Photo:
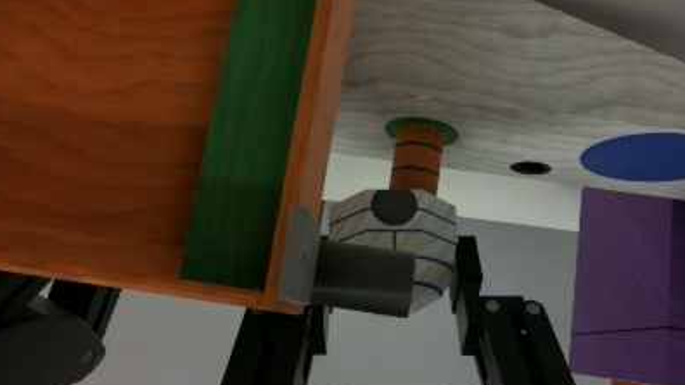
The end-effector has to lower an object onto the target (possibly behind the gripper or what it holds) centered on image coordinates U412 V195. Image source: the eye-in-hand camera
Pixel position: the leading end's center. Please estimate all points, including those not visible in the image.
[391, 216]
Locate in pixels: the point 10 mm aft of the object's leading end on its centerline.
[392, 246]
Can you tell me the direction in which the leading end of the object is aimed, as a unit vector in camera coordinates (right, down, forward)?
[0.00, -0.93, 0.38]
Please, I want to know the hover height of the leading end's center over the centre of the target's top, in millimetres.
7.6 mm
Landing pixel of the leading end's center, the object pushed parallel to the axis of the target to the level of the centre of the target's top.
[395, 193]
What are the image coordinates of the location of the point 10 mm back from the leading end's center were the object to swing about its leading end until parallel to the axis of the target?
[387, 247]
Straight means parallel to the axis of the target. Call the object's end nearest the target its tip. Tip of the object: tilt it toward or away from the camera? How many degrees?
Toward, 11.0°
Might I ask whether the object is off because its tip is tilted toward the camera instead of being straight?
No
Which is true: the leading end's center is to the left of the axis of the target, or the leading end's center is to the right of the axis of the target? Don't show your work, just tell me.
left
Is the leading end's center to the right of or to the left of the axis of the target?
left
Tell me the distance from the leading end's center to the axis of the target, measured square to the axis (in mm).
5.6 mm
